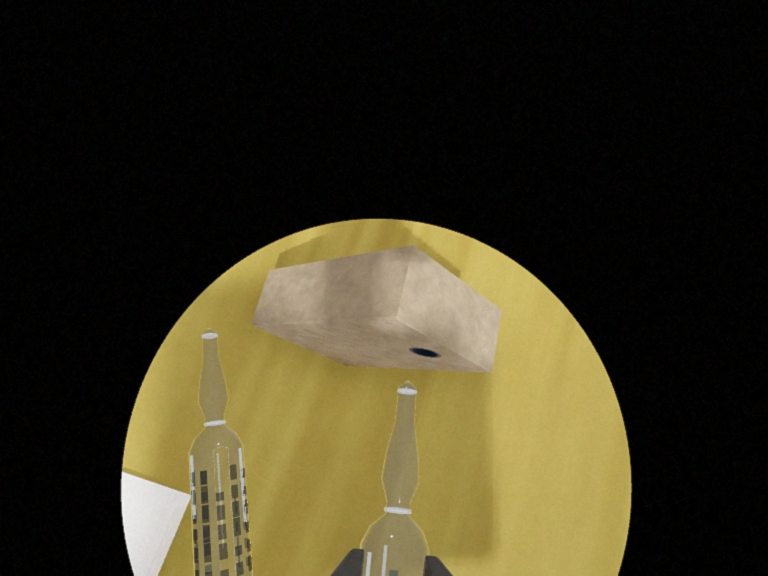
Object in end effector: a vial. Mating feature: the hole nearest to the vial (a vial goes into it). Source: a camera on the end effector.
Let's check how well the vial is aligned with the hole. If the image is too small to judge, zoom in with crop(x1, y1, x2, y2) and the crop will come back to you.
crop(320, 310, 510, 500)
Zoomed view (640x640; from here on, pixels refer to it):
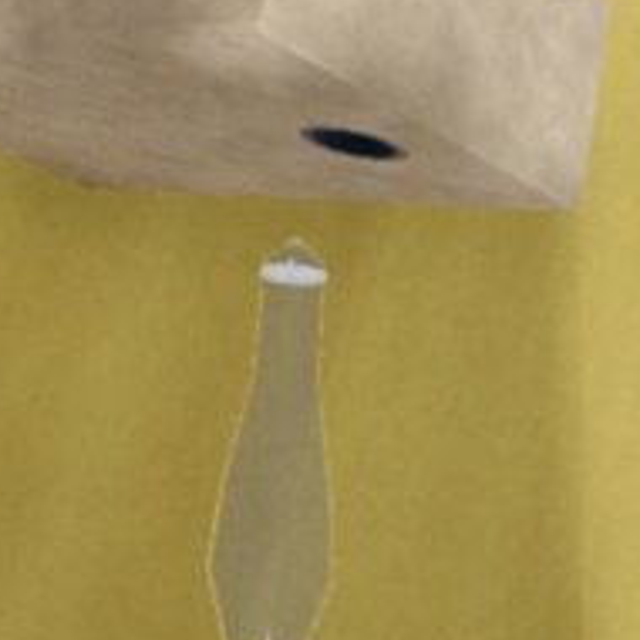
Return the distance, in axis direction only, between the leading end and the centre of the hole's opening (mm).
8
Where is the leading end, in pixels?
(296, 236)
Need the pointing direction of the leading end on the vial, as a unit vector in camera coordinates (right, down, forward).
[0.09, -0.94, 0.33]
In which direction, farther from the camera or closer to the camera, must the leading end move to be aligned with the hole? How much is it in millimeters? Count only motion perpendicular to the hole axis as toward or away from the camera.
0 mm
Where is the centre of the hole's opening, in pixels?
(353, 144)
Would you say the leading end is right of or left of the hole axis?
Left
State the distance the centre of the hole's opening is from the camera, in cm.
13.8 cm
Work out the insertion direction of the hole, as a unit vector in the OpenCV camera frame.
[0.23, -0.91, 0.34]
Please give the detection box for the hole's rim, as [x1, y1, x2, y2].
[309, 129, 397, 158]
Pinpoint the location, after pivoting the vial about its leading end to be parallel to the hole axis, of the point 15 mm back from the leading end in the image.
(255, 428)
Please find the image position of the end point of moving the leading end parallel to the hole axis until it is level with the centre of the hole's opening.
(318, 137)
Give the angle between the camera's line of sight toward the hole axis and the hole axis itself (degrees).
76
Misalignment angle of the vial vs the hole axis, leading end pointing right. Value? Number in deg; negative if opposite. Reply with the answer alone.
-8
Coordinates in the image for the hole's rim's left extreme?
(308, 134)
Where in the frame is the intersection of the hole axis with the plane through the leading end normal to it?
(332, 243)
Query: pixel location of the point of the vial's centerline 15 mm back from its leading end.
(281, 433)
